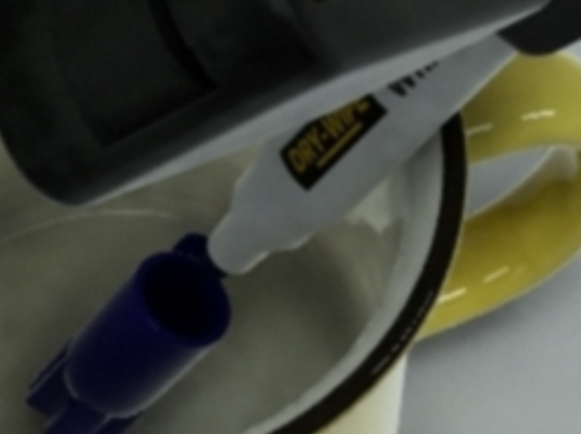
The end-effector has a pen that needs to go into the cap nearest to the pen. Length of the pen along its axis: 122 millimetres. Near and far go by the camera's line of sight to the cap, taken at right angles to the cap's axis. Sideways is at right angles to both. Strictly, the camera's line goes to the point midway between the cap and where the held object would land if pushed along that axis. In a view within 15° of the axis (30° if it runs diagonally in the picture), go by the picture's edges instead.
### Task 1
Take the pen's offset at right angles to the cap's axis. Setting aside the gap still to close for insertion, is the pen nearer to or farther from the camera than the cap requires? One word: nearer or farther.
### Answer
farther
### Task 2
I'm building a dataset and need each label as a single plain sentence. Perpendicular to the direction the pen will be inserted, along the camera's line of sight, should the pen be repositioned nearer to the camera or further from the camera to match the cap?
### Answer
It should be repositioned nearer to the camera.
